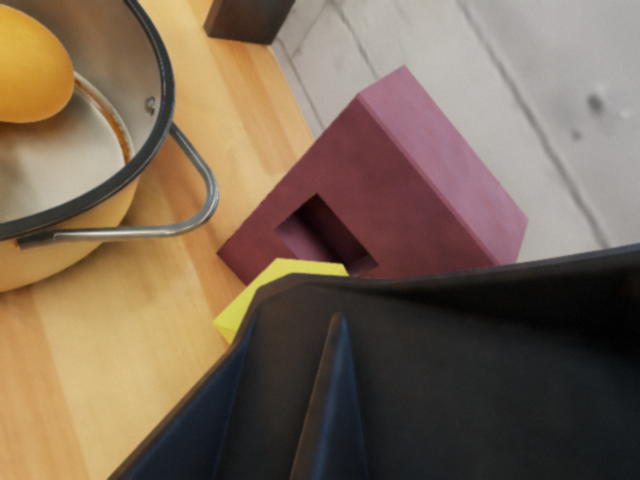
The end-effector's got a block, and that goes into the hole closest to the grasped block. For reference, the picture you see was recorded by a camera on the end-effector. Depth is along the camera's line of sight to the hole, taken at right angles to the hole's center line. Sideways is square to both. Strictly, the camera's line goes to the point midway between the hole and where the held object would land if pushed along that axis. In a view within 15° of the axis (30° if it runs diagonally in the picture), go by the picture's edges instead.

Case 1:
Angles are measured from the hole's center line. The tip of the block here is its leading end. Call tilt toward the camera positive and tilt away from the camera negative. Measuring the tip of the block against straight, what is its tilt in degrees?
+7°

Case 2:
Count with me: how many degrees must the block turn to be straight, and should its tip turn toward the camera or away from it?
7 degrees, away from the camera.

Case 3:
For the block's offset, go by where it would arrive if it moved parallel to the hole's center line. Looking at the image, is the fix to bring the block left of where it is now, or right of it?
The fix is to bring it left.

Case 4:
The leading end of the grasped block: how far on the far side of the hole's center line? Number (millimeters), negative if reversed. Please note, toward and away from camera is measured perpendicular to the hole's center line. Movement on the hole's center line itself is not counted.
-7.7

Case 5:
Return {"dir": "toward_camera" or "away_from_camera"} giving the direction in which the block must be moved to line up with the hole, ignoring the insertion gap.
{"dir": "away_from_camera"}

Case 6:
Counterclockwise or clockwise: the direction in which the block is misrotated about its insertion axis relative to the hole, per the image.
clockwise

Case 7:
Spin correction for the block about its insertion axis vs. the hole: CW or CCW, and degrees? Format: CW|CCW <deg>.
CCW 24
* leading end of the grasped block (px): x=327, y=296
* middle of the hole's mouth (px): x=322, y=246
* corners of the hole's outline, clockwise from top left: x=273, y=230, x=315, y=191, x=379, y=265, x=327, y=290
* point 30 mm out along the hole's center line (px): x=270, y=300
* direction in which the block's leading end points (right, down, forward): [0.58, -0.61, 0.54]
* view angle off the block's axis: 63°
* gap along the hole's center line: 19.9 mm
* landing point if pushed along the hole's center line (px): x=357, y=258
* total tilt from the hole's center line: 7°
